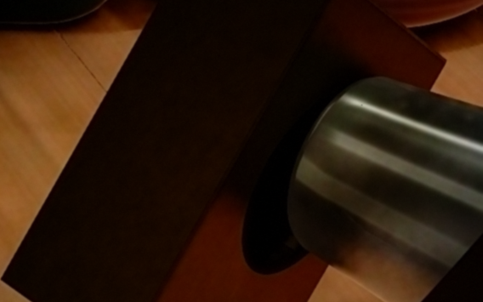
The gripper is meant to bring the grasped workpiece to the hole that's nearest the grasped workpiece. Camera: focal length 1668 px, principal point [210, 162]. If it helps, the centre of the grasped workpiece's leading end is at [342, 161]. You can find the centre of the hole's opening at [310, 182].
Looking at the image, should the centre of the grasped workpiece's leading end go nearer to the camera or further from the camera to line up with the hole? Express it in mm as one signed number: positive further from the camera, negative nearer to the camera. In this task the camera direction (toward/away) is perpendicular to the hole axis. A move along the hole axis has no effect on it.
-1
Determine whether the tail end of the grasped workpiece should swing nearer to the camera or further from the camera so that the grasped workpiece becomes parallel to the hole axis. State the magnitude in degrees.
Further, 5°
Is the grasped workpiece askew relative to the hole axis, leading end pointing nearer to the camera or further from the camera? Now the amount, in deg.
Further, 5°
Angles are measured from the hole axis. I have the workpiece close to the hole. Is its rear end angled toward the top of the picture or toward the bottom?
Top
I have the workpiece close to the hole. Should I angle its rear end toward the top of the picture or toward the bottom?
Bottom
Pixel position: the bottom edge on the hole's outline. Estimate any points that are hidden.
[257, 272]
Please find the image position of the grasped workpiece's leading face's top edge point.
[384, 79]
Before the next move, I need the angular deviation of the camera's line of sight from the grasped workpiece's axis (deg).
60°
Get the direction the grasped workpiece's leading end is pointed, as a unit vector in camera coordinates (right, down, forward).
[-0.74, -0.37, 0.55]
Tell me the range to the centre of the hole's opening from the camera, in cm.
42.8 cm
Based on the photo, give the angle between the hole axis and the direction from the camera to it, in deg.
64°
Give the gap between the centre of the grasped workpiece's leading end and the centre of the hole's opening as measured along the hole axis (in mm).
4 mm
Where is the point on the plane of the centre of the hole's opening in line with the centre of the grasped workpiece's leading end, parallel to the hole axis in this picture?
[329, 154]
